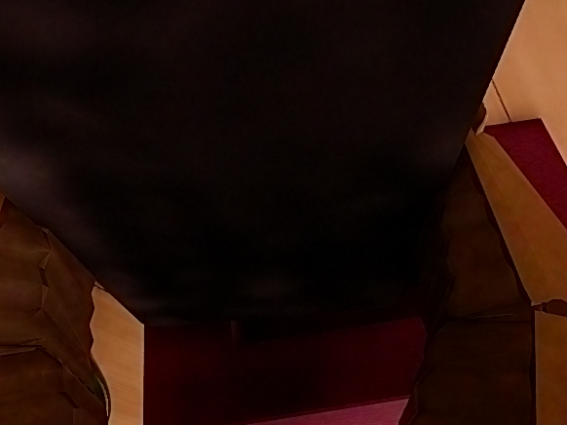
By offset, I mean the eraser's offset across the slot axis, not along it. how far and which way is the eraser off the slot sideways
20.1 mm left

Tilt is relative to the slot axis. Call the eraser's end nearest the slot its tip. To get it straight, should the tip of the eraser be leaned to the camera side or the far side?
Lean it 11° to the camera side.

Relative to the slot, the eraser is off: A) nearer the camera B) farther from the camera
A

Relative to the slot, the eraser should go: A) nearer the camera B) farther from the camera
B

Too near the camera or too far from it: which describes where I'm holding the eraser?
Too near the camera.

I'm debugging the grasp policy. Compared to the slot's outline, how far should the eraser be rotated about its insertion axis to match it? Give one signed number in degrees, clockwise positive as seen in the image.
-4°

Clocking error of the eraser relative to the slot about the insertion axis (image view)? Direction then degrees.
CW 4 deg
